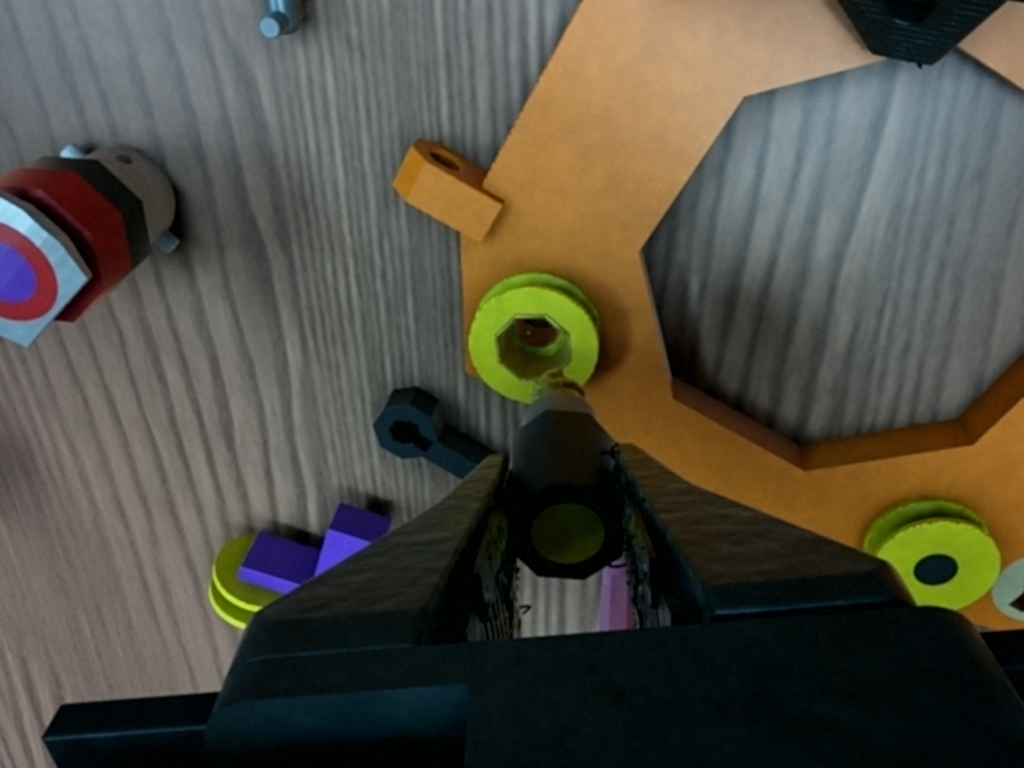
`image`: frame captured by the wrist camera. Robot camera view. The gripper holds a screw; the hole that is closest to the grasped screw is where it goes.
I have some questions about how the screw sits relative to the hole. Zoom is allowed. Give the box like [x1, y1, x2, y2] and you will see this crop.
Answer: [430, 230, 710, 510]
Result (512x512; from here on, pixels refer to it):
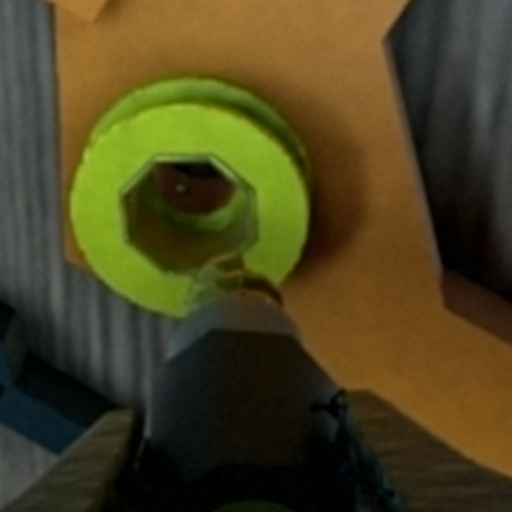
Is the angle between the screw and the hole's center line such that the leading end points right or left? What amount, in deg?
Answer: Left, 6 degrees
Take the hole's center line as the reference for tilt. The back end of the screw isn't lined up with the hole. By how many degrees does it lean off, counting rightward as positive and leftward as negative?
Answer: +6°
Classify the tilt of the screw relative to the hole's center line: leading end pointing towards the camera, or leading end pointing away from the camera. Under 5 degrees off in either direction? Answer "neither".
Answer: neither
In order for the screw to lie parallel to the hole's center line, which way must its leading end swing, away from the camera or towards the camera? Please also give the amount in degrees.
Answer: Towards, 4 degrees
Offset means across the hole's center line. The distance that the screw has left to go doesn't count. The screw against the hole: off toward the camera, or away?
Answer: toward the camera
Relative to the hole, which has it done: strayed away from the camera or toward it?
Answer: toward
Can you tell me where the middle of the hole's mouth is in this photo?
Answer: (188, 217)
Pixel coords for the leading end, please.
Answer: (233, 292)
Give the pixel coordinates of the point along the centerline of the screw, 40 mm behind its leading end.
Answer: (246, 475)
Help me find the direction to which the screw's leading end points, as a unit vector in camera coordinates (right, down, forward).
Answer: [0.01, -0.46, 0.89]
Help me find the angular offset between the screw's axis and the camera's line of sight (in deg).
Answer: 28 degrees
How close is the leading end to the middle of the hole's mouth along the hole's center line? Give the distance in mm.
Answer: 28 mm
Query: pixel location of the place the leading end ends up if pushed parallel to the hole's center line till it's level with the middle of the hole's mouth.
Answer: (249, 190)
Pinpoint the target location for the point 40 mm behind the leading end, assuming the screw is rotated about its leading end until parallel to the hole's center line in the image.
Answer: (202, 488)
